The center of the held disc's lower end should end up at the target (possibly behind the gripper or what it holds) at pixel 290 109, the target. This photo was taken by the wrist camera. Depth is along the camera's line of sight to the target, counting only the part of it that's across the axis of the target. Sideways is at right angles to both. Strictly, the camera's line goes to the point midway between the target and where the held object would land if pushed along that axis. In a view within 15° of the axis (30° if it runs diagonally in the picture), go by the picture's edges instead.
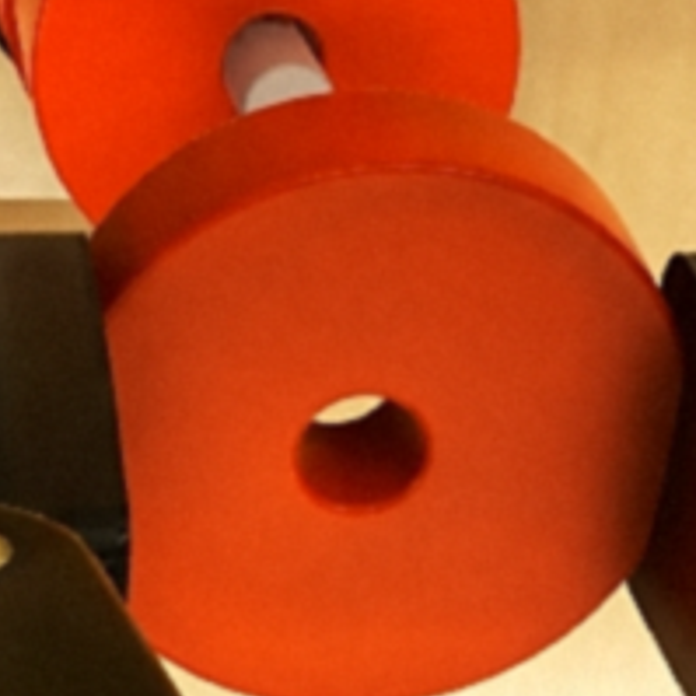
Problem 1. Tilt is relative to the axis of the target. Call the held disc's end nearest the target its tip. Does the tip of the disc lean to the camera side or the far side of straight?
It leans to the camera side, by 5.3°.
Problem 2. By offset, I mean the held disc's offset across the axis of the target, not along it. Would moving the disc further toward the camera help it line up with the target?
Yes
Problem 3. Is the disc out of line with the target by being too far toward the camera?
No
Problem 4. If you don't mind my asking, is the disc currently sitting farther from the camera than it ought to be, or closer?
farther
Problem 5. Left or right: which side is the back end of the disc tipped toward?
Left
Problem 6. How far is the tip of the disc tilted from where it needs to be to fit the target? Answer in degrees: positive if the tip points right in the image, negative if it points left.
+4.6°
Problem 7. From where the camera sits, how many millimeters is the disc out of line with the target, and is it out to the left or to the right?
4.3 mm, to the left
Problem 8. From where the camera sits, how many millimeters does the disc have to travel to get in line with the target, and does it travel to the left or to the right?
4.3 mm, to the right
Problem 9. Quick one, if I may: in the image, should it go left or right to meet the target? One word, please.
right
